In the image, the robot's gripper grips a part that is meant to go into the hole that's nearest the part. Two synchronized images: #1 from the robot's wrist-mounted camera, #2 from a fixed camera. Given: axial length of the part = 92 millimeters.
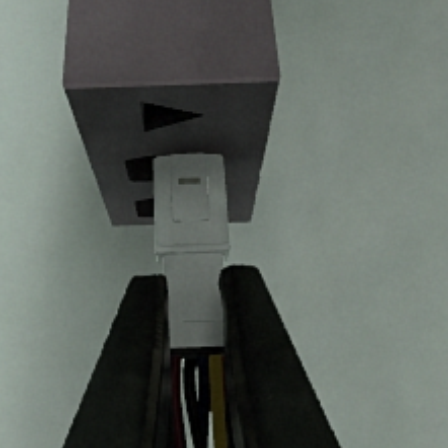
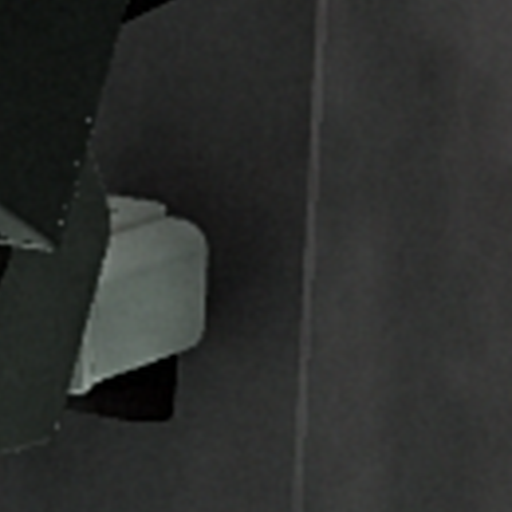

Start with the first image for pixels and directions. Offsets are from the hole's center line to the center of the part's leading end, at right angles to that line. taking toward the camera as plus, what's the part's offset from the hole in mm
+3 mm
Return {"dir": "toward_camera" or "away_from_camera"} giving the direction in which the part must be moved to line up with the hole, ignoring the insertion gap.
{"dir": "away_from_camera"}
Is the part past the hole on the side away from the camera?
No
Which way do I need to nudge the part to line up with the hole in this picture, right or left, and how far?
Left, 3 mm
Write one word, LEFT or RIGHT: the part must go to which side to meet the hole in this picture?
LEFT
